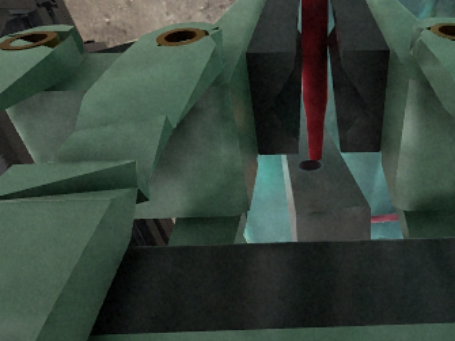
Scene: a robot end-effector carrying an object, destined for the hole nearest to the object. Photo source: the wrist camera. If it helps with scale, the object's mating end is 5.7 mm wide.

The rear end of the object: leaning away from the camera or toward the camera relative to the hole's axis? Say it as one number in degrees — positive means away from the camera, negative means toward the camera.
7
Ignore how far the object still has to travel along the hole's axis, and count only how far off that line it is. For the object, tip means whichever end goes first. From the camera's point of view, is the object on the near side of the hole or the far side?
The near side.
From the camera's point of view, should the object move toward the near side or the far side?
Toward the far side.
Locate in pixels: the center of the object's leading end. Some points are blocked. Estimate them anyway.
(315, 158)
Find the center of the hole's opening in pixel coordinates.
(310, 165)
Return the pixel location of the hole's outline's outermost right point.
(321, 164)
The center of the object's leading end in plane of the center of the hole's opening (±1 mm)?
no
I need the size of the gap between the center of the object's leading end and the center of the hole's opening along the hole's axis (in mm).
5
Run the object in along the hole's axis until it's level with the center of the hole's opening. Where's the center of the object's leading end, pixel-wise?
(316, 173)
